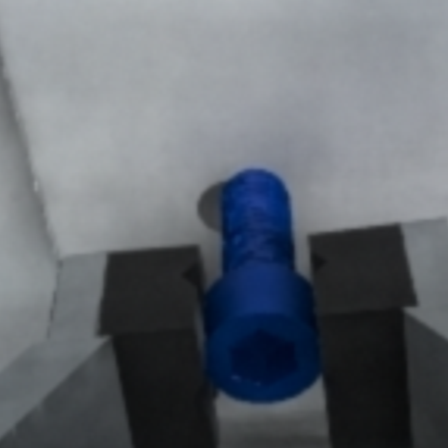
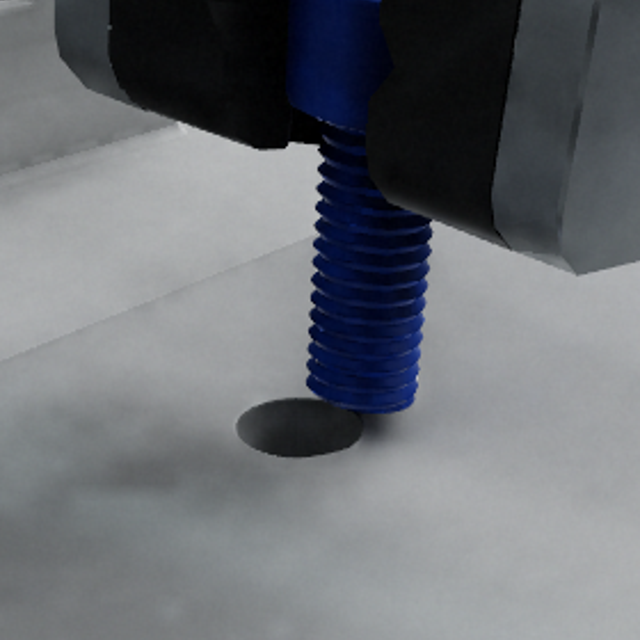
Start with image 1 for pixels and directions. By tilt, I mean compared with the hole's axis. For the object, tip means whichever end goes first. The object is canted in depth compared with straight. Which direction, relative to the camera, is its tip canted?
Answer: Away from the camera
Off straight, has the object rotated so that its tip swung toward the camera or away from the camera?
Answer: Away from the camera
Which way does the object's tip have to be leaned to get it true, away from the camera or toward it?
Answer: Toward
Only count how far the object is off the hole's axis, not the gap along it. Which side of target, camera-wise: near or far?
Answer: Near.
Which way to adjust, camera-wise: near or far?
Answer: Far.
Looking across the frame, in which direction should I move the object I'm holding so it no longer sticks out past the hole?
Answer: To the left.
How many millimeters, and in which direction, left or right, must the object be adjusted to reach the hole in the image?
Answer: 2.5 mm, left
